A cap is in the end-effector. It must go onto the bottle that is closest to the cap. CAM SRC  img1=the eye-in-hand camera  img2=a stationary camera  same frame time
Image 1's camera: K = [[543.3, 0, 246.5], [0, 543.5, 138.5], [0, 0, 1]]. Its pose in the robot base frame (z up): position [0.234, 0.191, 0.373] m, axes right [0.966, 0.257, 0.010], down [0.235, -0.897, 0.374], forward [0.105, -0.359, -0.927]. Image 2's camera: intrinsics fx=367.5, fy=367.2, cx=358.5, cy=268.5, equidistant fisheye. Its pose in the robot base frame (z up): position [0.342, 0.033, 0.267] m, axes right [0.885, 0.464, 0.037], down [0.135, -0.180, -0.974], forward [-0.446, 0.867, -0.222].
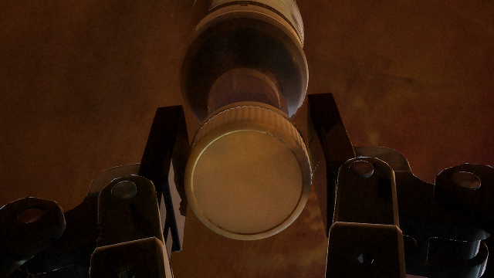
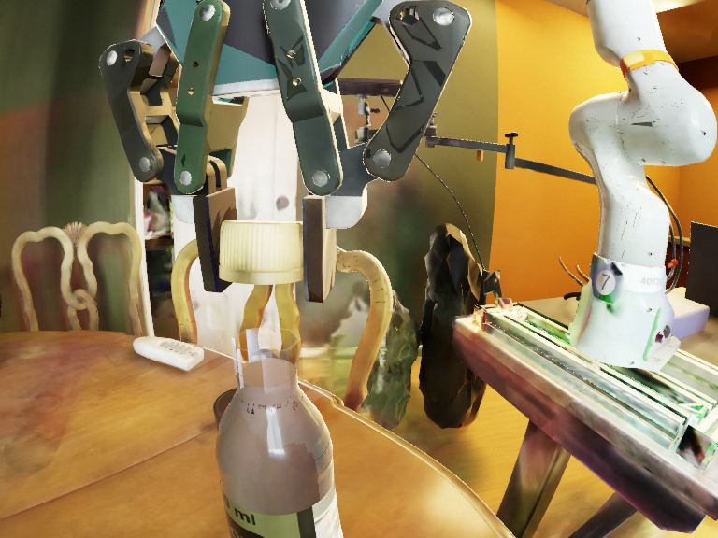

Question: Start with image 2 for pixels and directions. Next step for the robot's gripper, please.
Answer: Tilt the cap's rear end 4.0 deg toward the camera, pivoting on its leading end. Then push it straight on.
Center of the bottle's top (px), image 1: (247, 126)
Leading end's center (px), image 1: (248, 158)
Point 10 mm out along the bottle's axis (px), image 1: (247, 138)
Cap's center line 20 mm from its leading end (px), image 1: (248, 186)
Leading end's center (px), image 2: (263, 275)
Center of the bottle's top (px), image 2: (266, 338)
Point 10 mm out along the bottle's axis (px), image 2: (264, 314)
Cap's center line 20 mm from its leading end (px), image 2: (264, 221)
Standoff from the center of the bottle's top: 25.4 mm
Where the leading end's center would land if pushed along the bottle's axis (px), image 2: (265, 338)
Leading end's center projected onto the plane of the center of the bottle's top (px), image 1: (247, 126)
